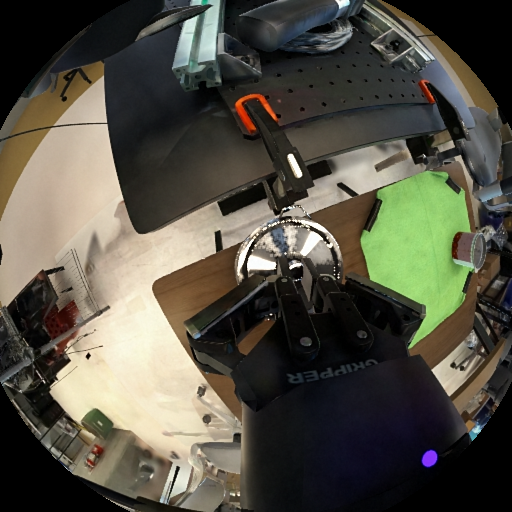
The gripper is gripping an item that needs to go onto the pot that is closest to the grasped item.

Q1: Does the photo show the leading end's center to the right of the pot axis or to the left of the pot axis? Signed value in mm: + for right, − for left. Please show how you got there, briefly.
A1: Leading end at (292, 270), pot at (279, 268)
Gap along the axis ≈ 41.1 mm
Pushed straight on, it lands at (286, 261)
Its miss has a component of 6.7 px right
Scale that way ≈ 0.9 px/mm
Offset = 6.7 / 0.9 = 7.4 mm
Answer: 7.4

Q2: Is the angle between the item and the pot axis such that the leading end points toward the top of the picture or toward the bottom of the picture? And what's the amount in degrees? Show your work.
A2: Leading end at (292, 270)
10 mm back along its center line: (294, 270)
If it were straight, that would be at (294, 272)
The difference has a component of 2.1 px toward the top of the picture
At about 1.15 px/mm, that's 2.1 / 1.15 = 1.8 mm
Its tail end leans asin(1.8 / 10) = 10° that way, so its leading end points toward the bottom of the picture
Answer: down, 10°

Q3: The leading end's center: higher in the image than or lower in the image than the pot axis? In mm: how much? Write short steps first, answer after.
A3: Leading end at (292, 270), pot at (279, 268)
Gap along the axis ≈ 41.1 mm
Pushed straight on, it lands at (286, 261)
Its miss has a component of 6.7 px toward the top of the picture
Scale that way ≈ 0.89 px/mm
Offset = 6.7 / 0.89 = 7.5 mm
Answer: higher, 7.5 mm

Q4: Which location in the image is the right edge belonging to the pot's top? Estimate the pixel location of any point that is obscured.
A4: (322, 268)

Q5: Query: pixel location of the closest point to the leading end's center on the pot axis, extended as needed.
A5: (284, 278)
